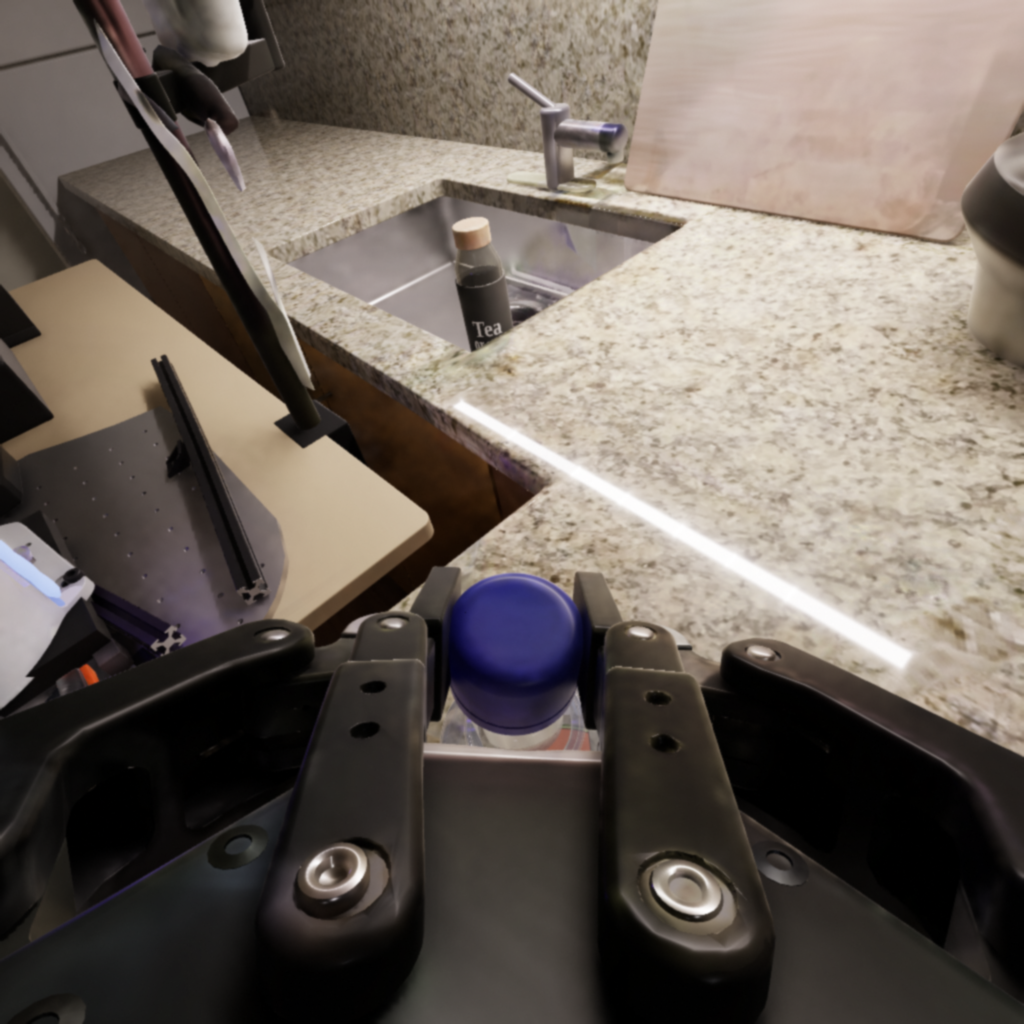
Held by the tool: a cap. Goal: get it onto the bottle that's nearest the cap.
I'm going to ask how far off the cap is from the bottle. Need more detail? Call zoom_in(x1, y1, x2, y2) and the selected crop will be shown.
zoom_in(420, 600, 630, 810)
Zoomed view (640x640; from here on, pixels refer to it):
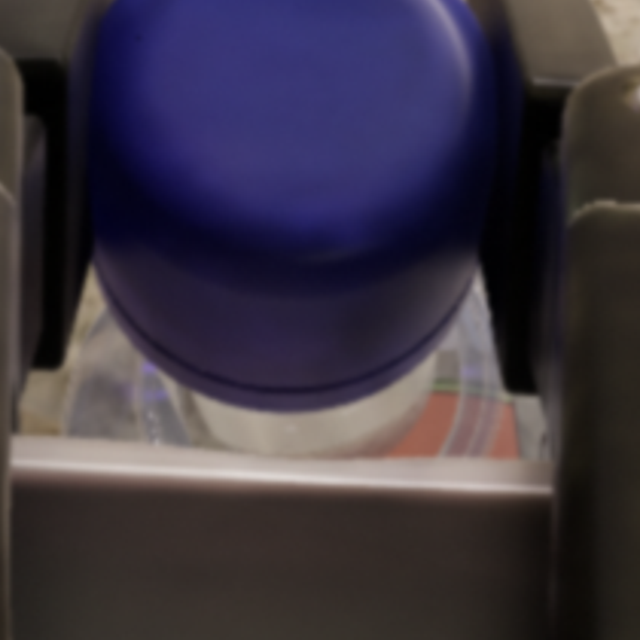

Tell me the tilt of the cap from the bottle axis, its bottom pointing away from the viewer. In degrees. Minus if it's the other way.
+3

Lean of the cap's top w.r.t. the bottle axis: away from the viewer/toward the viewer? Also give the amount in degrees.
3° toward

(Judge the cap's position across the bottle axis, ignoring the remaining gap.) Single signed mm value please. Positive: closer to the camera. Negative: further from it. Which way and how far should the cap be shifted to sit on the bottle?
1.9

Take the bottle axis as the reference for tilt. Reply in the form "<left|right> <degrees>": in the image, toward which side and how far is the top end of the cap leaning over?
right 9

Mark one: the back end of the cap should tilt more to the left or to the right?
left

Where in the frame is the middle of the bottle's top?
(286, 273)

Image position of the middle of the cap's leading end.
(284, 218)

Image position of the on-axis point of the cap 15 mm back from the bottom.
(289, 122)

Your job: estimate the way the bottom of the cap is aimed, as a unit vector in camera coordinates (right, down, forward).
[-0.02, 0.68, 0.73]

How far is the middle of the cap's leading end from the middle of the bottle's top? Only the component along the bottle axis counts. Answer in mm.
5.0 mm

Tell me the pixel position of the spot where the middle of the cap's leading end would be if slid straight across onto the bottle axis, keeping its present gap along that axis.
(277, 244)

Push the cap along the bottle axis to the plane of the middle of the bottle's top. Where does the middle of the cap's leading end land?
(293, 248)
